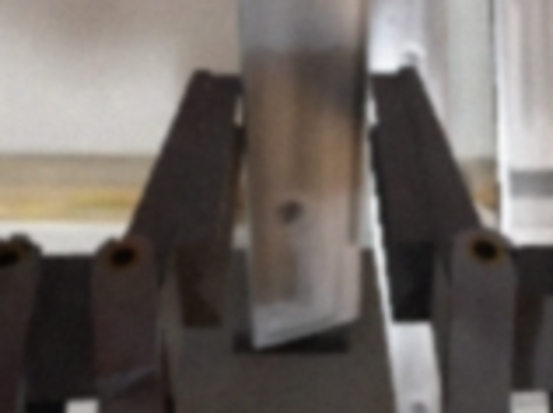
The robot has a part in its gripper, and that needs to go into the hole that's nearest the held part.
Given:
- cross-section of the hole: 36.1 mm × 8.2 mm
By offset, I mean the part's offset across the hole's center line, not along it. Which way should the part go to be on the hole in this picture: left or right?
left

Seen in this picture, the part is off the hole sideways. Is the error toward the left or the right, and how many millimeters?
Toward the right, 4.5 mm

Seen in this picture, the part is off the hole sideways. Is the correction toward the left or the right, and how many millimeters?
Toward the left, 4.5 mm

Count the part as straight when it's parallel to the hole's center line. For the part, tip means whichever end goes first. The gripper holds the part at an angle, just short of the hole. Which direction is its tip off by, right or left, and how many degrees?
Right, 2 degrees

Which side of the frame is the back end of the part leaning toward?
Left

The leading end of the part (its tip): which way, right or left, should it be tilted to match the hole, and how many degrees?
Left, 2°

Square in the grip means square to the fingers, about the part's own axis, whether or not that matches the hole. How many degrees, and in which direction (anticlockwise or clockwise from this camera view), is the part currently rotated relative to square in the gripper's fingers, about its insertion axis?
18°, anticlockwise

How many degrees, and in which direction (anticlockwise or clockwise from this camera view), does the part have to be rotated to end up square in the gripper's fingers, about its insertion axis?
18°, clockwise

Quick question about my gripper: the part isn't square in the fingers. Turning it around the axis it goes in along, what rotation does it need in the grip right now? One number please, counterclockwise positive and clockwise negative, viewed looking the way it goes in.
-18°

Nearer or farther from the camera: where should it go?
farther

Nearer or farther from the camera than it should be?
nearer

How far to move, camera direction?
2.0 mm away from the camera.

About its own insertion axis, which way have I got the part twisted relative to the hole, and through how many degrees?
Counterclockwise, through 17 degrees.

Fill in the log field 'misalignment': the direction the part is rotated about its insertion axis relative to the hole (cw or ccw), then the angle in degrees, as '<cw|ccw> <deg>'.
ccw 17

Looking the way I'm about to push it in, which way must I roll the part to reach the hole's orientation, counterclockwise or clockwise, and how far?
Clockwise, 17°.
